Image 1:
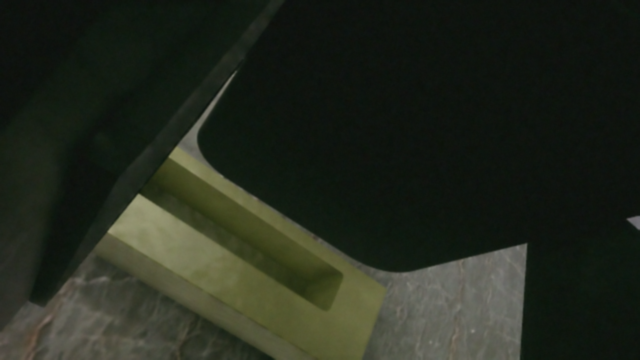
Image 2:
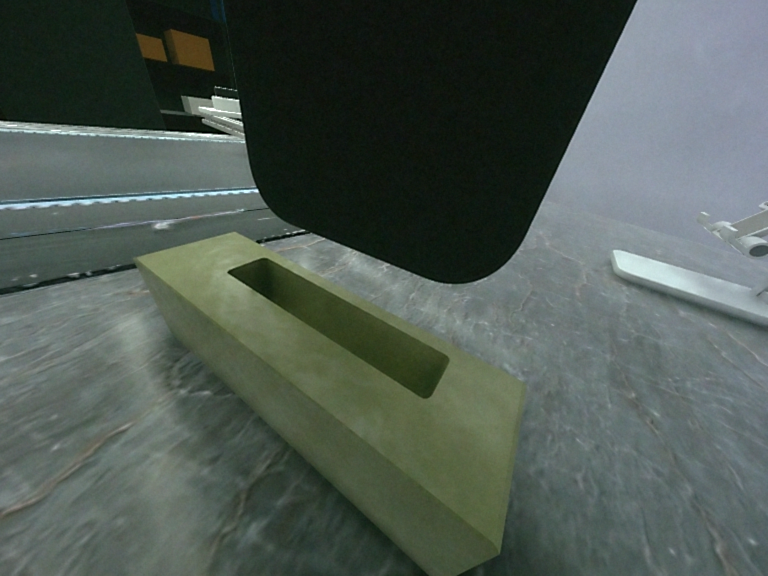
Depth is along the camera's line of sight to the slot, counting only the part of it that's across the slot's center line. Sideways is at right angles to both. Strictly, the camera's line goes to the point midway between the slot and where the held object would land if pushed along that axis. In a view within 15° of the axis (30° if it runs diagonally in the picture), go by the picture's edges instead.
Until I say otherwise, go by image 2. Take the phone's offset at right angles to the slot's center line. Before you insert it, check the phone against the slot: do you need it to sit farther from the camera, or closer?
Closer
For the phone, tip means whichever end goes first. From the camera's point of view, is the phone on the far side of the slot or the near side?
The far side
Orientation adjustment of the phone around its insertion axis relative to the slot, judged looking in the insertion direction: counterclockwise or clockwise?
clockwise
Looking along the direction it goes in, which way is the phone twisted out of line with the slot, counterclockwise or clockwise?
It's twisted 2° counterclockwise out of line.
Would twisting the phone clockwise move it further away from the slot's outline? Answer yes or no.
No
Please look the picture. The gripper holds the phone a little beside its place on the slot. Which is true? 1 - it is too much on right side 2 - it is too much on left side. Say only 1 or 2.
1
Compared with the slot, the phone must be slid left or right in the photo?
Left
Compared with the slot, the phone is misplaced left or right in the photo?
Right
